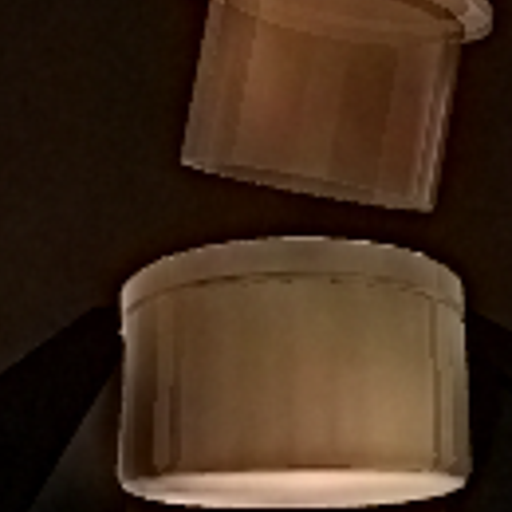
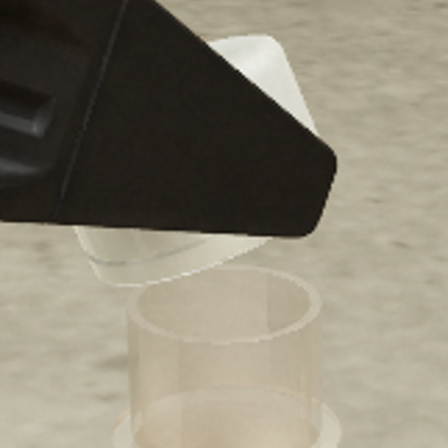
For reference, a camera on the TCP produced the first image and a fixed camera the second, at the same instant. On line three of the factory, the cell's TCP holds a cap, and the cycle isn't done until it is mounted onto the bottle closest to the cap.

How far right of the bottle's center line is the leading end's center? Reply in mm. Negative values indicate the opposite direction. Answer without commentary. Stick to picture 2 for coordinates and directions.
-0.8

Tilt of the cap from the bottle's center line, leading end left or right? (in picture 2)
right

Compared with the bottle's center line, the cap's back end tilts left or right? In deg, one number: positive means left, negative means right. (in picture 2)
+21

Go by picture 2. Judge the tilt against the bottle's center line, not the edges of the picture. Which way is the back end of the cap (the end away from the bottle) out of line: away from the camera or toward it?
Away from the camera

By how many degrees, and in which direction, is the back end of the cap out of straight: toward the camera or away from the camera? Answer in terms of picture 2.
5°, away from the camera

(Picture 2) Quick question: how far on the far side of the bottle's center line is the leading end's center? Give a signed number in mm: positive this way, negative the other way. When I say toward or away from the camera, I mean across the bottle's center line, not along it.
+0.3
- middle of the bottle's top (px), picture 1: (307, 186)
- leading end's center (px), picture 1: (291, 293)
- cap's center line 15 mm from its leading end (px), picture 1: (294, 450)
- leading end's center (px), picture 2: (216, 225)
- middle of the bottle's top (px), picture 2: (224, 302)
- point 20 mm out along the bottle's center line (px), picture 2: (220, 154)
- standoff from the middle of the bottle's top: 10.4 mm
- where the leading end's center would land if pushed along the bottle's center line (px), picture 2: (218, 301)
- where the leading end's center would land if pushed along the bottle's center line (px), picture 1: (312, 186)

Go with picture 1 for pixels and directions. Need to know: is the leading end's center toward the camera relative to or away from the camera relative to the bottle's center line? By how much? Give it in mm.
toward, 0.6 mm

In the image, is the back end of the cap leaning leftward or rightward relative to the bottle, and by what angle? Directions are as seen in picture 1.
Rightward, 12°

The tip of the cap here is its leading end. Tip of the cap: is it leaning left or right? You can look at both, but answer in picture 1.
Left.
